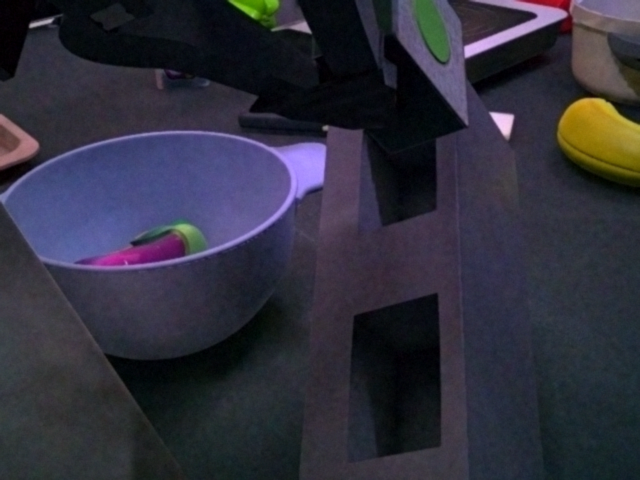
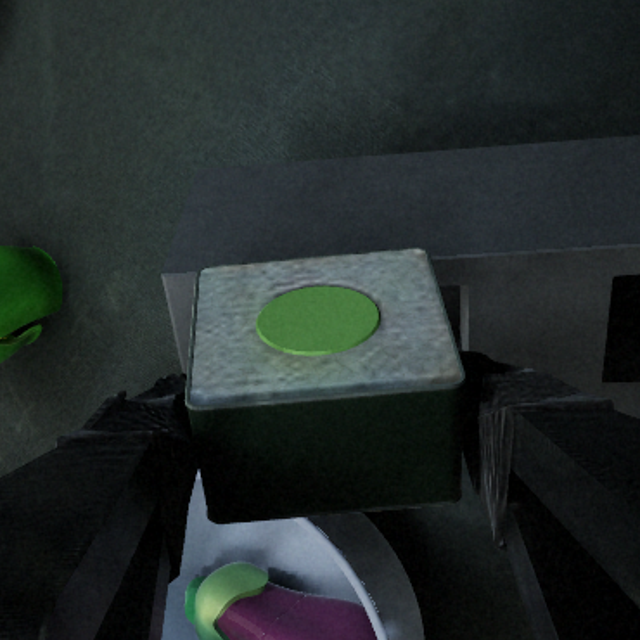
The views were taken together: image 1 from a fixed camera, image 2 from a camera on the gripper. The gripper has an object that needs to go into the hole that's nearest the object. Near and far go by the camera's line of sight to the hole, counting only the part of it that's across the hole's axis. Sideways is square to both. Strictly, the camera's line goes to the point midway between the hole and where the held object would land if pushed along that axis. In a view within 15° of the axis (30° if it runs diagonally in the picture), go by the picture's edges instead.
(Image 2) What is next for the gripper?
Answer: Tilt the object's tail end 5.9° left, pivoting on its leading end. Move the object 9.0 mm right and 17.1 mm farther from the camera. Then guide it straight in.

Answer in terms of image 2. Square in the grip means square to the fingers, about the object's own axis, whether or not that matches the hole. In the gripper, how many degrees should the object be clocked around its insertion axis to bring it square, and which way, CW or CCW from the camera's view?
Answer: 3.1° CW

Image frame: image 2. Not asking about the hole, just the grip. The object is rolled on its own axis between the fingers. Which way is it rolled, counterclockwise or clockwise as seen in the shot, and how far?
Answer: Counterclockwise, 3.1°

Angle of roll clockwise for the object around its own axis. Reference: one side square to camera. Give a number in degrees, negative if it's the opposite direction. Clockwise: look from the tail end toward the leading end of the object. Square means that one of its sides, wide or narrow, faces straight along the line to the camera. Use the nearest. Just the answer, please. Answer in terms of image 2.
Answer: 1.1
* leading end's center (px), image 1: (428, 87)
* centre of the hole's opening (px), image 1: (397, 167)
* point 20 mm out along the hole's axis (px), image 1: (361, 122)
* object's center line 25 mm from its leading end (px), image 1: (380, 28)
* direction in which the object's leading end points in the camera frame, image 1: [0.55, 0.45, 0.71]
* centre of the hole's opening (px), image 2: (364, 344)
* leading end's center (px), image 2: (315, 312)
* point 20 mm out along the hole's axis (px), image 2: (363, 407)
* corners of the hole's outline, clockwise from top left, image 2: (254, 296), (468, 283), (468, 390), (270, 399)
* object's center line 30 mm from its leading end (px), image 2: (327, 422)
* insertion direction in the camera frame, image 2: [0.07, -0.62, 0.78]
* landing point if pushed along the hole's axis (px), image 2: (320, 263)
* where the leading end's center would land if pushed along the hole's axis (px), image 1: (455, 127)

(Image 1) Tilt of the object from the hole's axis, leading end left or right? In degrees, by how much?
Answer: right, 3.3°

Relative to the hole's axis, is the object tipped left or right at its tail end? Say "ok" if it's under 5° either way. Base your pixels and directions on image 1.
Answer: ok
